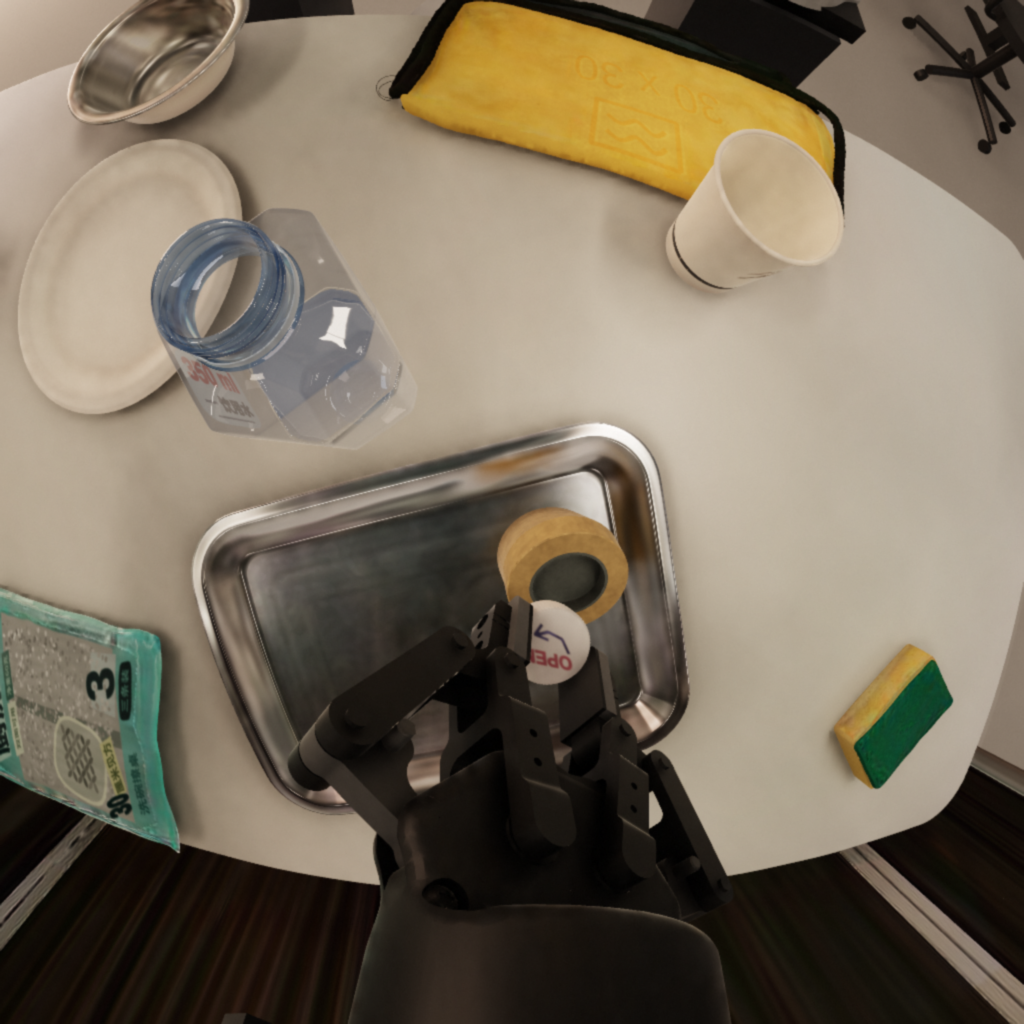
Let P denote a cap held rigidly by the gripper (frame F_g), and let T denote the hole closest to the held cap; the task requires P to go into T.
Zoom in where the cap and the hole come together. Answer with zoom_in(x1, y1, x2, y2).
zoom_in(350, 480, 620, 750)
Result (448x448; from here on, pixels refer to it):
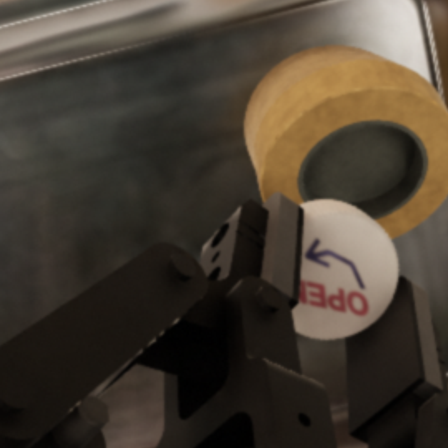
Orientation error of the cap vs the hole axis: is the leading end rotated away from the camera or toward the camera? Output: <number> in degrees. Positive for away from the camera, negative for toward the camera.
26
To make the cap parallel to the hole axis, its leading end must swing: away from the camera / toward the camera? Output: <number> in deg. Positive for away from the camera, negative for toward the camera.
-26
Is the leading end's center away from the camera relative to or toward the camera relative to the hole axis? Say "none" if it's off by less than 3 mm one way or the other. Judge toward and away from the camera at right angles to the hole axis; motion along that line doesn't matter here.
Toward
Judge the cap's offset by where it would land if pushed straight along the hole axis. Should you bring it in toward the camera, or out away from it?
Out away from it
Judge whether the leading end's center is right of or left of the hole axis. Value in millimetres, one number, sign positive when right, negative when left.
-17
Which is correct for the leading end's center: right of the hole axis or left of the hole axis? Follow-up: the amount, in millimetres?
Left, 17 mm
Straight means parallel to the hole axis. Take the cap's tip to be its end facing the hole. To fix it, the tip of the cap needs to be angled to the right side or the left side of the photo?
It needs to be angled to the right side.
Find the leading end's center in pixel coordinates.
(320, 263)
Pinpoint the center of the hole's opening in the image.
(363, 174)
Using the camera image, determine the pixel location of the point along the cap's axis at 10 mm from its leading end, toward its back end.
(332, 275)
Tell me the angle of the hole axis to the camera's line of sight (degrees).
42 degrees
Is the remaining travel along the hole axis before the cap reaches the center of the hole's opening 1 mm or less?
No
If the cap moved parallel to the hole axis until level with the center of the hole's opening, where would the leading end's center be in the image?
(296, 174)
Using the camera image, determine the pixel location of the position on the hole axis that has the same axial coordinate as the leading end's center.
(395, 261)
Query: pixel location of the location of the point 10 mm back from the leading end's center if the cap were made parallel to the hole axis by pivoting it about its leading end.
(328, 293)
